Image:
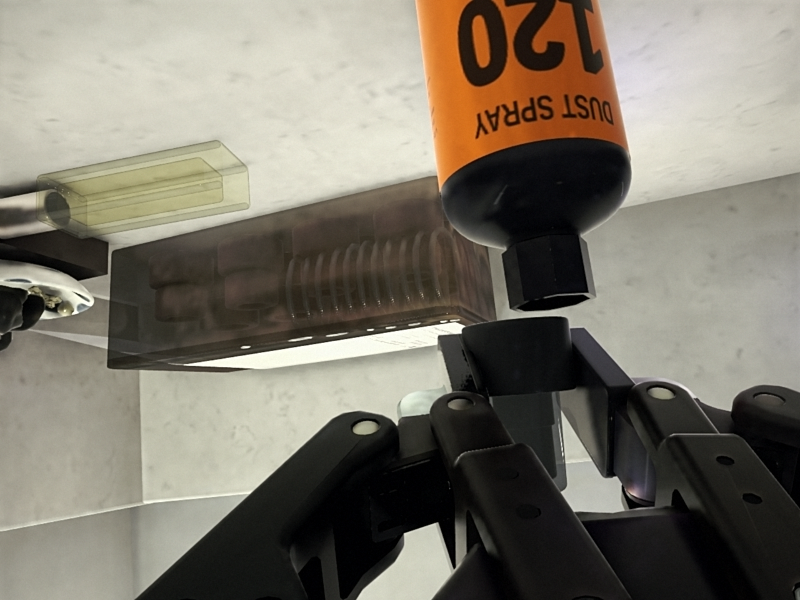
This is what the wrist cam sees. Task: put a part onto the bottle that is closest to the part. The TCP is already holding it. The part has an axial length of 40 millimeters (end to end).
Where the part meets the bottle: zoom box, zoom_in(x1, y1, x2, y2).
zoom_in(400, 200, 660, 460)
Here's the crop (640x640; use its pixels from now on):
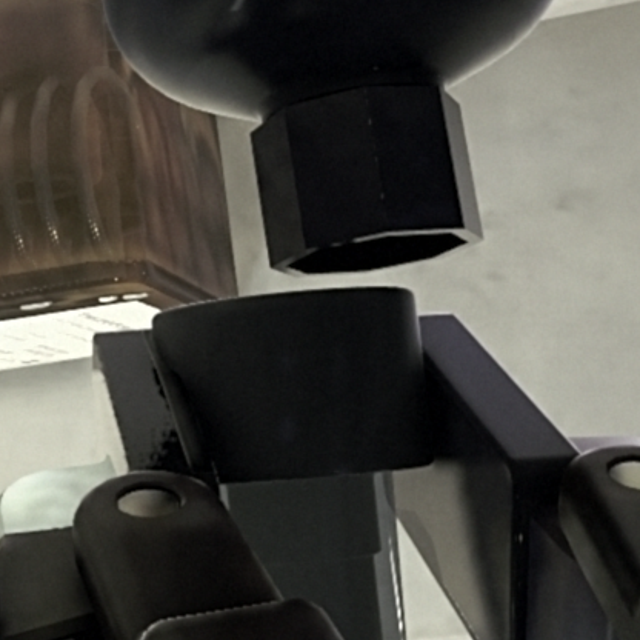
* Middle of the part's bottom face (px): (280, 302)
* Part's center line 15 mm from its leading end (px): (296, 453)
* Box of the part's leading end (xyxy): [150, 285, 414, 318]
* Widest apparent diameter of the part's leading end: 265 px
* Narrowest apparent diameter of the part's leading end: 21 px
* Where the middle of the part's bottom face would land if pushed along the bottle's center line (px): (275, 269)

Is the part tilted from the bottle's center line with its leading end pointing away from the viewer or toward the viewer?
Toward

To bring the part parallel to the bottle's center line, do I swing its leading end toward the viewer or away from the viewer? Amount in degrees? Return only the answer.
4° away

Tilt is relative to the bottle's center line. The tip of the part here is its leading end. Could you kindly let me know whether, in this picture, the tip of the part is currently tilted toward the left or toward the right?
The tip is tilted toward the right.

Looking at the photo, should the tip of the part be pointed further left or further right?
It should be pointed further left.
